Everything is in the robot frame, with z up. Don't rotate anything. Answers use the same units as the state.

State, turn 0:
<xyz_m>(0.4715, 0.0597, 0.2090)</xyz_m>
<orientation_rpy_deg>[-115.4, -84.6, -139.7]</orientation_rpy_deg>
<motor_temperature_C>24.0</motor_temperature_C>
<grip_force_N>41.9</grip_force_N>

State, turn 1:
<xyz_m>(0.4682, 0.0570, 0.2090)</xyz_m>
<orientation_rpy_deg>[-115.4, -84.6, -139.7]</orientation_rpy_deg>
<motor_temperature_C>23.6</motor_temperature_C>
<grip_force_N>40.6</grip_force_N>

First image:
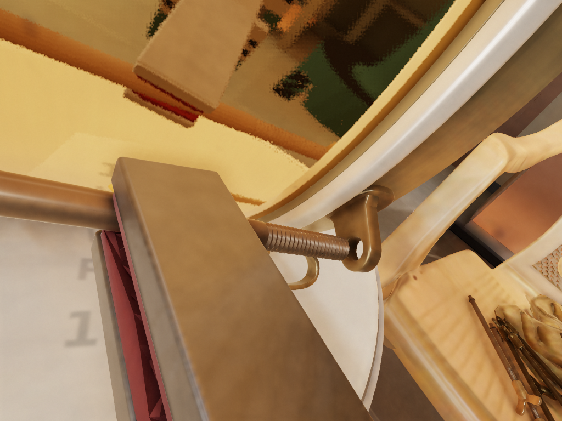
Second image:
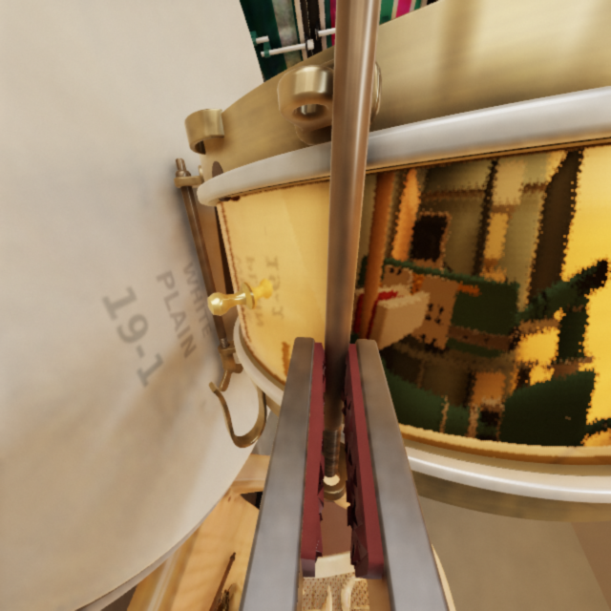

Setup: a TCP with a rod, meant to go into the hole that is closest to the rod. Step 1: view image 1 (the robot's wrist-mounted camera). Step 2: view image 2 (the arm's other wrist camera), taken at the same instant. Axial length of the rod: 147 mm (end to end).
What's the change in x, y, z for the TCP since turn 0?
(-0.0033, -0.0027, 0.0000)

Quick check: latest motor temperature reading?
23.6 C
